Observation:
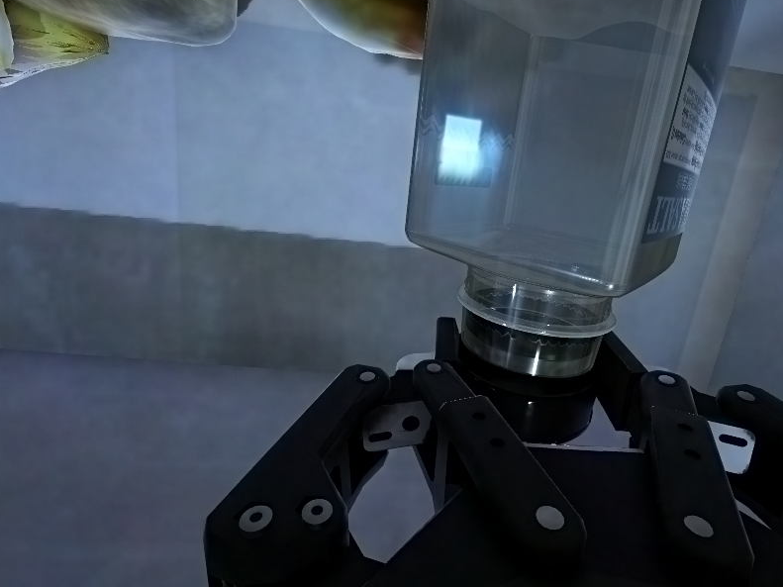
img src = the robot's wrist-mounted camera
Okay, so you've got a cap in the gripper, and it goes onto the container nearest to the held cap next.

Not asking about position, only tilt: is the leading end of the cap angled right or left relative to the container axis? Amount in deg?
1° left

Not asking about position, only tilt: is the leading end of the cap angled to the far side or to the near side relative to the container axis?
Near side

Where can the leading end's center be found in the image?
[524, 353]

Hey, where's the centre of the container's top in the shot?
[525, 344]

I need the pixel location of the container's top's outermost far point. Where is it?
[529, 322]

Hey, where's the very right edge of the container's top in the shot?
[594, 360]

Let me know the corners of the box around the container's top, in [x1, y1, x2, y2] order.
[460, 319, 594, 378]

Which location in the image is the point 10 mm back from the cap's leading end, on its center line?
[520, 376]

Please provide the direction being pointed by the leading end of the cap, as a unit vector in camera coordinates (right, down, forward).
[0.08, -0.95, -0.31]

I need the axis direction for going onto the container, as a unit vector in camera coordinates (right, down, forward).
[0.12, -0.96, -0.25]

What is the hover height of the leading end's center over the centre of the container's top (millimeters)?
4

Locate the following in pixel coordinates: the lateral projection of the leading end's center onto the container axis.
[524, 353]

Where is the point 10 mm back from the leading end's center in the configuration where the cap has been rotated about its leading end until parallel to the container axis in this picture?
[519, 377]

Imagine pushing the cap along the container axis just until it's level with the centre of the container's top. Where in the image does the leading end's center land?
[526, 344]
